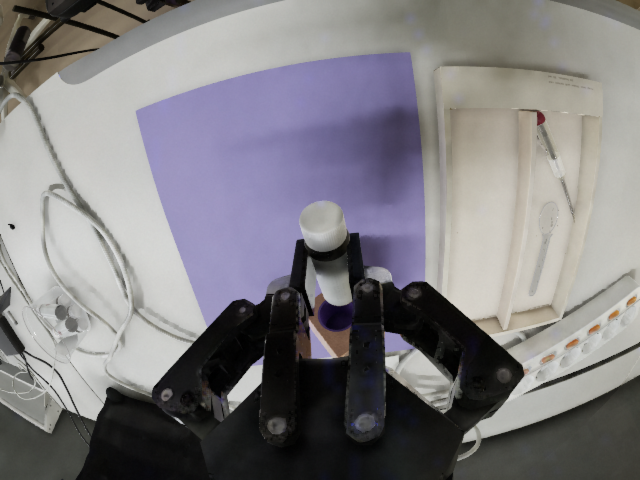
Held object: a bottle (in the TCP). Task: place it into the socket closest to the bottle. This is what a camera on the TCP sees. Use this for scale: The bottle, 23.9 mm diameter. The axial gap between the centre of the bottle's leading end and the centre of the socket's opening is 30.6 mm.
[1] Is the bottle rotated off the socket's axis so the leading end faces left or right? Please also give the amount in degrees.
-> 1° right
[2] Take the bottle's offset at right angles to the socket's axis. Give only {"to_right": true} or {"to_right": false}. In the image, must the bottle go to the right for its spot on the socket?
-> {"to_right": false}
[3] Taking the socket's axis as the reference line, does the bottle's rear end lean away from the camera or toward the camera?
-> Toward
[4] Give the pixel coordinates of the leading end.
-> (340, 291)
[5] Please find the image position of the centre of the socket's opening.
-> (337, 313)
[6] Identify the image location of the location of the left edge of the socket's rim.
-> (319, 317)
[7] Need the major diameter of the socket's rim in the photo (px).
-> 36
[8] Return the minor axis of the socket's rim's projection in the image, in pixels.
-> 32
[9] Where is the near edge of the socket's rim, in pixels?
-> (341, 329)
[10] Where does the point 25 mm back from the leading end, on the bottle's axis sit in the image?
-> (335, 273)
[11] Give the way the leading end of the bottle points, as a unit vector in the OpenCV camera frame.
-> [0.17, 0.59, 0.79]
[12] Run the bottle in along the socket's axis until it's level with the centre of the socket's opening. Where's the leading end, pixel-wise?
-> (345, 310)
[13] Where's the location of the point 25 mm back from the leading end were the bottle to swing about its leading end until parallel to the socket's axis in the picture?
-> (335, 271)
